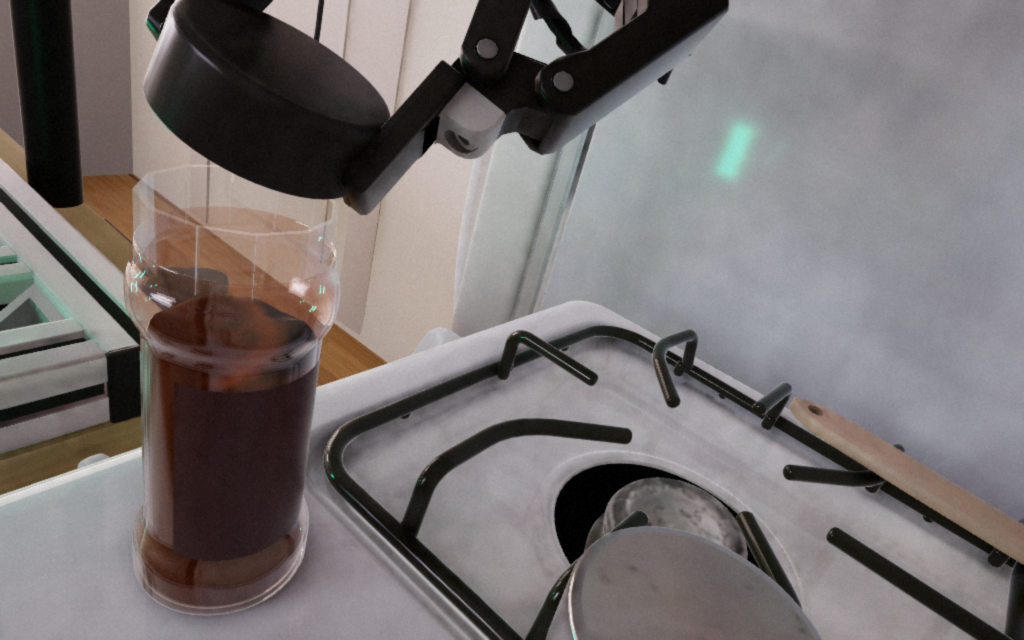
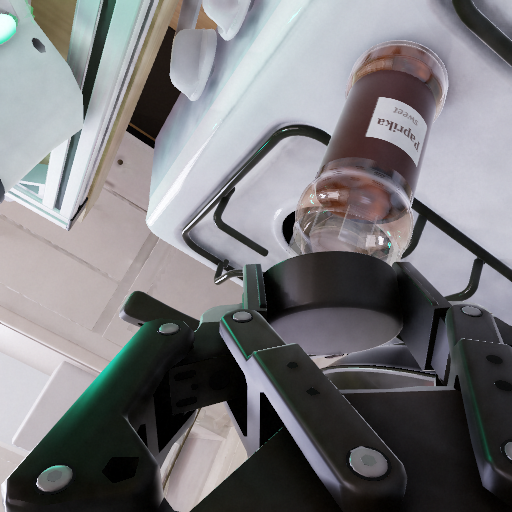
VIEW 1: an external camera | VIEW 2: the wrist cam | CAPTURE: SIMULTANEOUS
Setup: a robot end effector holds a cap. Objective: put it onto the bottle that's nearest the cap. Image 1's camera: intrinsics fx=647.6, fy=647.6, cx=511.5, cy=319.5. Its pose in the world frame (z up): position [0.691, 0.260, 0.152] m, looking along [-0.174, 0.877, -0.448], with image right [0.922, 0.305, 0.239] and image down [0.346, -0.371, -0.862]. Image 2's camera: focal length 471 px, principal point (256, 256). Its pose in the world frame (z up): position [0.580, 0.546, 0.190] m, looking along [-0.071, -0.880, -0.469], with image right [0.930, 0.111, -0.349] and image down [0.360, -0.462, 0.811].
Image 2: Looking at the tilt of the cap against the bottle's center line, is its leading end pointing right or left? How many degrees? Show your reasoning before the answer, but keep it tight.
Leading end at (326, 284)
10 mm back along its center line: (328, 310)
If it were straight, that would be at (318, 308)
The difference has a component of 9.9 px right
At about 2.85 px/mm, that's 9.9 / 2.85 = 3.5 mm
Its back end leans asin(3.5 / 10) = 20° that way, so its leading end points left
Answer: 20° left
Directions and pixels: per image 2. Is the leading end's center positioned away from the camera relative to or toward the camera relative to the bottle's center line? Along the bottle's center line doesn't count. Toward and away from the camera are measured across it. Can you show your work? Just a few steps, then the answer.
Image 2: leading end at (326, 284), bottle at (337, 268)
Image 1: leading end at (260, 131), bottle at (243, 196)
Let g be the gap along the axis, d the offset away from image 2's camera, and s the offset to the right in image 2
s ≈ -2.0 mm
In image 2 it looks 6.9 mm out along the axis: 0.87 g + 0.5 d = 6.9
In image 1 it looks 15.4 mm out along the axis: 0.94 g - 0.3 d - 0.18 s = 15.4
Solving: g = 13.1 mm, d = -9.0 mm
Answer: Toward
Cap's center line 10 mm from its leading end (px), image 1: (277, 95)
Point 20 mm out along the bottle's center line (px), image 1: (248, 109)
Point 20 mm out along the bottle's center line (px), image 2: (322, 312)
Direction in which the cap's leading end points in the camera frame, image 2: [0.00, -0.87, 0.50]
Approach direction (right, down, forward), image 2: [0.35, -0.81, 0.47]
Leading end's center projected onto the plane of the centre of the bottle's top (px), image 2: (336, 255)
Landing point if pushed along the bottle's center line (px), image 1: (257, 185)
